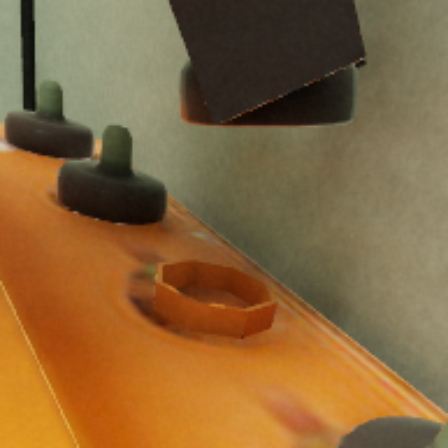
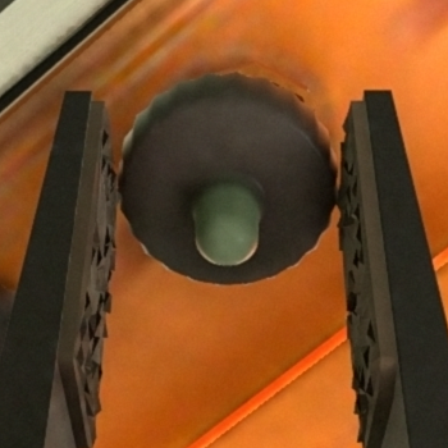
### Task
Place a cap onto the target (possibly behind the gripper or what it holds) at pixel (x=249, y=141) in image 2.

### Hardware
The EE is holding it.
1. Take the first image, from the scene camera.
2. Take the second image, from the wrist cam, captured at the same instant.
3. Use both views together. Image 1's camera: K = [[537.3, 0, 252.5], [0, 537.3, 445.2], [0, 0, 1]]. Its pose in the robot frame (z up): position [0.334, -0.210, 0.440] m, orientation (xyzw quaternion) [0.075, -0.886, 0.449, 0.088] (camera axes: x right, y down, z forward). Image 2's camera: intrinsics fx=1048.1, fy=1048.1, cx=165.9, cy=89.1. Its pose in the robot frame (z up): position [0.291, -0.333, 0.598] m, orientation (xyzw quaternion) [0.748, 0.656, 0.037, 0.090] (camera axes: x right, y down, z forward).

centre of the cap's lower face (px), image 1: [268, 121]
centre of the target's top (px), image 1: [216, 282]
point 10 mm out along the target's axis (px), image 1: [224, 240]
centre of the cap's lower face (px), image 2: [227, 168]
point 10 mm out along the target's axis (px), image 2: [249, 153]
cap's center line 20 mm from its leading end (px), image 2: [226, 231]
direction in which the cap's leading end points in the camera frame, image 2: [0.06, -0.40, 0.91]
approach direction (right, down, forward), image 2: [0.06, -0.18, 0.98]
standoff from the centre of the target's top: 34.4 mm
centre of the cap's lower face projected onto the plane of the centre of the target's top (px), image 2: [228, 124]
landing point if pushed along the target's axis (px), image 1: [234, 281]
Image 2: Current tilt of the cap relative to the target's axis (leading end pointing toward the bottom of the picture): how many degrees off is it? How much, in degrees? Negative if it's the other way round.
-13
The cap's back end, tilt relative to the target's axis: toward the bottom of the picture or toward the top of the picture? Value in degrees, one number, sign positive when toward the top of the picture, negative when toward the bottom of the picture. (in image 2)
-13
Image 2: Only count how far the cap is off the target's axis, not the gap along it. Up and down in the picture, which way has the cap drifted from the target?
Up
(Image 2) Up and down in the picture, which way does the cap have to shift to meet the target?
Down
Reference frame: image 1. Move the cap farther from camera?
No
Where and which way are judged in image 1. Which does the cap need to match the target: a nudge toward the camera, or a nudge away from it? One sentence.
It needs a nudge toward the camera.
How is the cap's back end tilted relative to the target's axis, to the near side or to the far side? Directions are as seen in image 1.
far side
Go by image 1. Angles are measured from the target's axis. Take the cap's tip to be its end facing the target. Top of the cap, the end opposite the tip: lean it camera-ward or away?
Camera-ward
